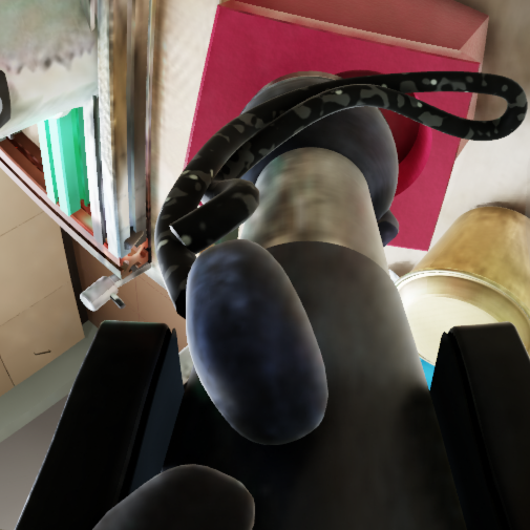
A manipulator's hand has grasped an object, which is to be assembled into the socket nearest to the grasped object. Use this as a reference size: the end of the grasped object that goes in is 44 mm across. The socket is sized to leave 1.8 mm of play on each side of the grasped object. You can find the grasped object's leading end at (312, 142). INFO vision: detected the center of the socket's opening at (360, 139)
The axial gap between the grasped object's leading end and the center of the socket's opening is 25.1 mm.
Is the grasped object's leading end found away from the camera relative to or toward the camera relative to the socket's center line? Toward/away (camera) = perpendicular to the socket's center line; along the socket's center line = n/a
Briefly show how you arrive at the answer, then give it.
Leading end at (312, 142), socket at (360, 139)
Gap along the axis ≈ 25.1 mm
Pushed straight in, it lands at (312, 120)
Its miss has a component of 24.3 px toward the camera
Scale that way ≈ 2.89 px/mm
Offset = 24.3 / 2.89 = 8.4 mm
Final answer: Toward
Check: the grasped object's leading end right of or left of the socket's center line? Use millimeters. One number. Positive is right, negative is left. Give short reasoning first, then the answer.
Leading end at (312, 142), socket at (360, 139)
Gap along the axis ≈ 25.1 mm
Pushed straight in, it lands at (312, 120)
Its miss has a component of 45.5 px left
Scale that way ≈ 3.06 px/mm
Offset = 45.5 / 3.06 = 14.9 mm
Final answer: -14.9
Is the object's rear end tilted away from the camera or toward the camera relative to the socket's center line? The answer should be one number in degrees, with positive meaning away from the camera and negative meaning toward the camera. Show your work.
If it were straight, the object would be seen about 17° from end-on
It's seen about 16° from end-on
Its rear end leans 17 - 16 = 1° toward the camera, so its leading end points away from the camera
Final answer: -1
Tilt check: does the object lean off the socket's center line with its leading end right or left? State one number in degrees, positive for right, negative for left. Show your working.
Leading end at (312, 142)
50 mm back along its center line: (312, 206)
If it were straight, that would be at (309, 208)
The difference has a component of 3.0 px right
At about 4.84 px/mm, that's 3.0 / 4.84 = 0.6 mm
Its rear end leans asin(0.6 / 50) = 1° that way, so its leading end points left
Final answer: -1
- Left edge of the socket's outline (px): (288, 147)
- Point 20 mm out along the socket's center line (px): (365, 158)
